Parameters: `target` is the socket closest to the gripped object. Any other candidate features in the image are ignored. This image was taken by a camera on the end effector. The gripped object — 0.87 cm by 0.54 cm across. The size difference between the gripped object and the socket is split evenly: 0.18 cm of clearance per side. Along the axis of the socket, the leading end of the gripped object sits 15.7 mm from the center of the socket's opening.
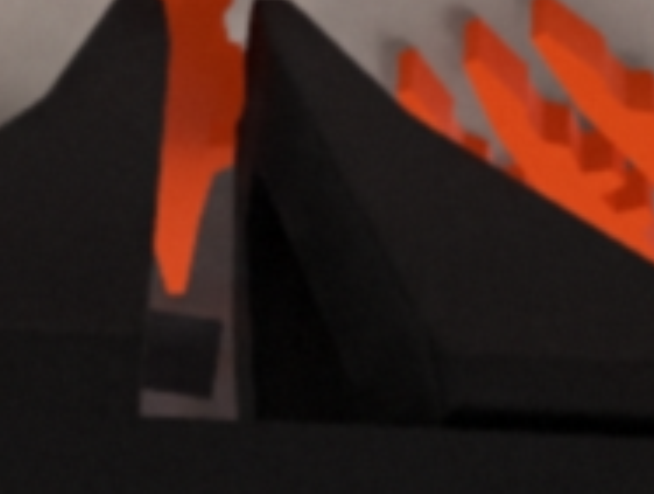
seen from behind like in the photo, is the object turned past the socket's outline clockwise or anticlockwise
anticlockwise

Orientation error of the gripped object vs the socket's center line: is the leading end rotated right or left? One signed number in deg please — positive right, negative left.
0

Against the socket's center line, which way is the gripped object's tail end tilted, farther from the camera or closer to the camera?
closer

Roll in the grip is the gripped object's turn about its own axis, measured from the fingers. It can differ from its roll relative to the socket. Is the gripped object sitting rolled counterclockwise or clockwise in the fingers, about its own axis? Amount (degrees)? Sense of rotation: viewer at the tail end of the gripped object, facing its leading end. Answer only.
counterclockwise, 10°

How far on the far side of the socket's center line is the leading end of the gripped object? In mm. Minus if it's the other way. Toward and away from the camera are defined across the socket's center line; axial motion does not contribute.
-2.0

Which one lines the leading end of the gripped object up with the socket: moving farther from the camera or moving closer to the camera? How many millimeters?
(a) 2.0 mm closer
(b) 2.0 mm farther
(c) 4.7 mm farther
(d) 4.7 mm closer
b

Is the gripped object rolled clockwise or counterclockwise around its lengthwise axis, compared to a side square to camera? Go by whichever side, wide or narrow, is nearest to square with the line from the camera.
counterclockwise

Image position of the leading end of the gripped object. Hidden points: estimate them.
(169, 267)

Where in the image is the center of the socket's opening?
(153, 349)

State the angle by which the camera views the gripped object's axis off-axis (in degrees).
33°

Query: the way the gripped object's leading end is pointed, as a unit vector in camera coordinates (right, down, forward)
[-0.15, 0.62, 0.77]

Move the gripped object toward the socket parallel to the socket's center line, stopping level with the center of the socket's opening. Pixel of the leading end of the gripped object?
(153, 367)

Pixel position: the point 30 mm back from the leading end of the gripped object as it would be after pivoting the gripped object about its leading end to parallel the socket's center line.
(207, 39)
